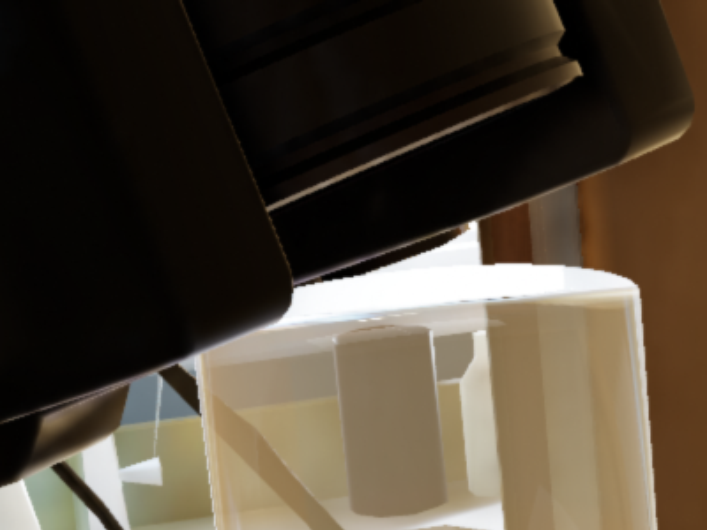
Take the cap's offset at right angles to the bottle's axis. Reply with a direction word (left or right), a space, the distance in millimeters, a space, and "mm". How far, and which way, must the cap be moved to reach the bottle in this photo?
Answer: right 3.6 mm

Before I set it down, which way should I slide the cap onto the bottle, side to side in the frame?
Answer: Right

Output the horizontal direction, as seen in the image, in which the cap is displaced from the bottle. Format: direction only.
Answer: left

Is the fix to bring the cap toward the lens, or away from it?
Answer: Toward the lens, 2.0 mm.

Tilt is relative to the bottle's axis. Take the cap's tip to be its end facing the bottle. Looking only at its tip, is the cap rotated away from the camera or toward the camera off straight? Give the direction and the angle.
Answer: Toward the camera, 9°

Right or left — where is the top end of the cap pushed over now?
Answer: It is pushed over to the left.
